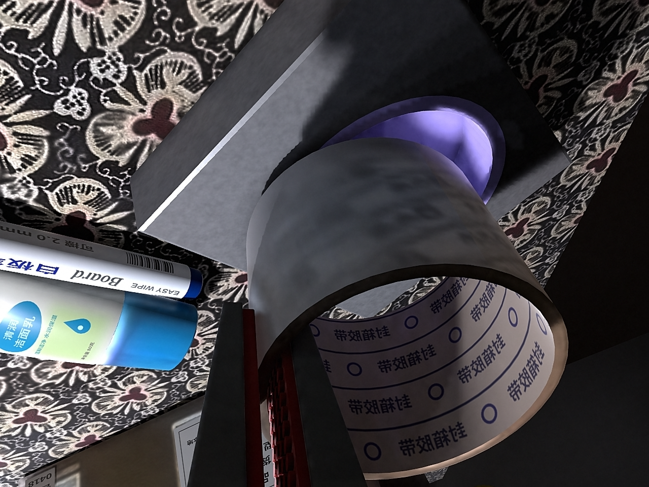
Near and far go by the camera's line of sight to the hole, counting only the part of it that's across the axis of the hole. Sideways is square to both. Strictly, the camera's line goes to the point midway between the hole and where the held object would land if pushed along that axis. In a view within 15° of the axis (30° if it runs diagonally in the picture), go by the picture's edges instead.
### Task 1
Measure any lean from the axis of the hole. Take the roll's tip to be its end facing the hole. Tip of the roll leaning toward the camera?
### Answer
No
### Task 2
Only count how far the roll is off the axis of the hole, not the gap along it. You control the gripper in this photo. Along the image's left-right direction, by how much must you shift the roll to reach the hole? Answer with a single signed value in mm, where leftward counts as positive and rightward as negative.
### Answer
-16.8 mm
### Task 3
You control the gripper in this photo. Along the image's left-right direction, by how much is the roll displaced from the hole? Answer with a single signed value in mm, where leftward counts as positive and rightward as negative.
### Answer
+16.8 mm
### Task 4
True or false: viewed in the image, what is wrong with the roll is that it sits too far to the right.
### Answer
False
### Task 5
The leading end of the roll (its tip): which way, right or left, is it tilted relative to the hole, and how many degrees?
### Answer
Right, 5°
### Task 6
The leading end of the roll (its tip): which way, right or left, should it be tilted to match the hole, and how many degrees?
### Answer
Left, 5°
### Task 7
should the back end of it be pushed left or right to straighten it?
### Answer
right
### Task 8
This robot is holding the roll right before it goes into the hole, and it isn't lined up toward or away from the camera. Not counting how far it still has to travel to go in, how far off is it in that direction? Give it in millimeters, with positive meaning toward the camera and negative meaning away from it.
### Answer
+12.9 mm
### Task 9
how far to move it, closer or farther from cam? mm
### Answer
farther, 12.9 mm
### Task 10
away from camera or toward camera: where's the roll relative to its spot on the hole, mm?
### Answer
toward camera, 12.9 mm
